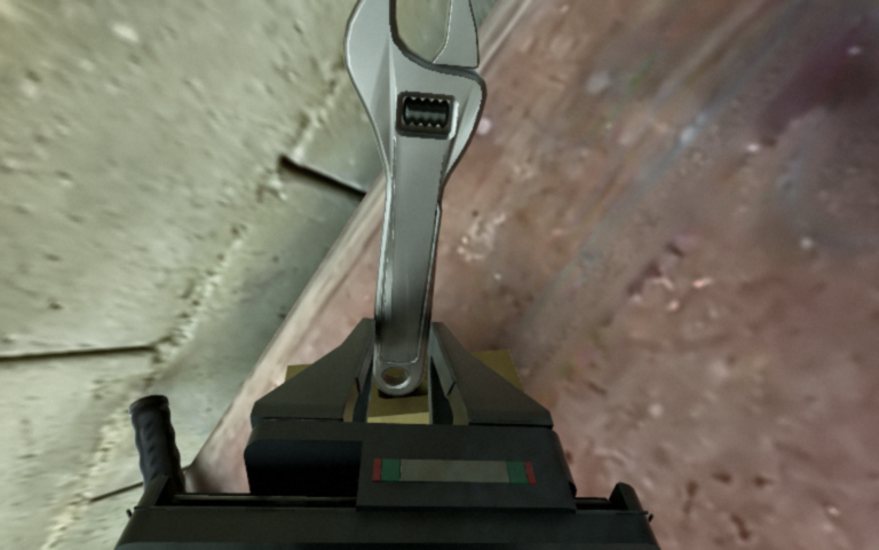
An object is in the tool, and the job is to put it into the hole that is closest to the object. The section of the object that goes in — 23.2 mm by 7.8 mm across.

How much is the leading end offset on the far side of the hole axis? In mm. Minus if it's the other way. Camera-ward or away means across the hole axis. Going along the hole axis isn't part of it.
-8.5
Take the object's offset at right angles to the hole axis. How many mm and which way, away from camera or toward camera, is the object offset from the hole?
8.5 mm toward the camera.
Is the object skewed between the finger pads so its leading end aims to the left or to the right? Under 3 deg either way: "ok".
ok
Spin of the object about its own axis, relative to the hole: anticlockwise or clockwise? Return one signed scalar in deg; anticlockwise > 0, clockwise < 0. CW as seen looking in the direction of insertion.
-5
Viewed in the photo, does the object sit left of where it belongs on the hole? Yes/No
Yes
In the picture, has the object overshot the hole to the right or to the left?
It has overshot to the left.
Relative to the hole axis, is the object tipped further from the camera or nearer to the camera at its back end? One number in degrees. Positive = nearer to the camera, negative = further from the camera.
-1
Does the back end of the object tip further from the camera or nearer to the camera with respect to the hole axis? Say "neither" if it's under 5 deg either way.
neither
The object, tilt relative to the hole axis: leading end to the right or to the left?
Left
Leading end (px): (396, 391)
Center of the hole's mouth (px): (405, 388)
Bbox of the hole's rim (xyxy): [377, 379, 433, 398]
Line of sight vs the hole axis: 43 deg
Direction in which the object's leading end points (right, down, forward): [-0.12, 0.84, 0.53]
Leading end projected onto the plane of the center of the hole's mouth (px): (396, 403)
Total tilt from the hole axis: 4 deg
